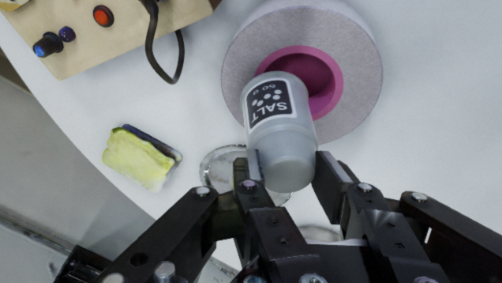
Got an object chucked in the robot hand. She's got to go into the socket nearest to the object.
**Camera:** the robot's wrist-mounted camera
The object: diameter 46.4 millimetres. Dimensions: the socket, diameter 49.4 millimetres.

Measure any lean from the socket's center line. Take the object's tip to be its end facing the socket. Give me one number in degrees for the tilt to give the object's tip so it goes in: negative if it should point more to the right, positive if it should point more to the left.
-11°

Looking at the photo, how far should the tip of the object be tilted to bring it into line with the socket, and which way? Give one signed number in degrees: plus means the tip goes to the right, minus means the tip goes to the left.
11°

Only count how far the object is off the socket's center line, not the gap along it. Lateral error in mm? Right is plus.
-14.4 mm

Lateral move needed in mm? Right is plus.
14.4 mm

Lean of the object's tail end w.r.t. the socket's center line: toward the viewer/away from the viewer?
away

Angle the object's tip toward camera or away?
away

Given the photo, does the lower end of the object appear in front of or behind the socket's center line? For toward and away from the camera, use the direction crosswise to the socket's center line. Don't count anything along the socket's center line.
behind

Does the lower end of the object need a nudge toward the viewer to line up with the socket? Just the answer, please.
yes

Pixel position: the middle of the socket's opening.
(296, 87)

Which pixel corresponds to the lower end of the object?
(273, 99)

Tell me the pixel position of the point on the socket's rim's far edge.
(291, 117)

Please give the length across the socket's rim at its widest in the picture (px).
75 px

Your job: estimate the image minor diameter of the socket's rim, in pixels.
65 px

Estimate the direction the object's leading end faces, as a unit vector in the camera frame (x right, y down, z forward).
[0.01, -0.66, 0.75]

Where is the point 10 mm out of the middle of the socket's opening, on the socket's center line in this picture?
(296, 95)

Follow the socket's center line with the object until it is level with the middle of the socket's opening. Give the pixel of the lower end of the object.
(274, 95)

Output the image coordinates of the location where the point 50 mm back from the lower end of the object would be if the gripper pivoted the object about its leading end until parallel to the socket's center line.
(264, 147)
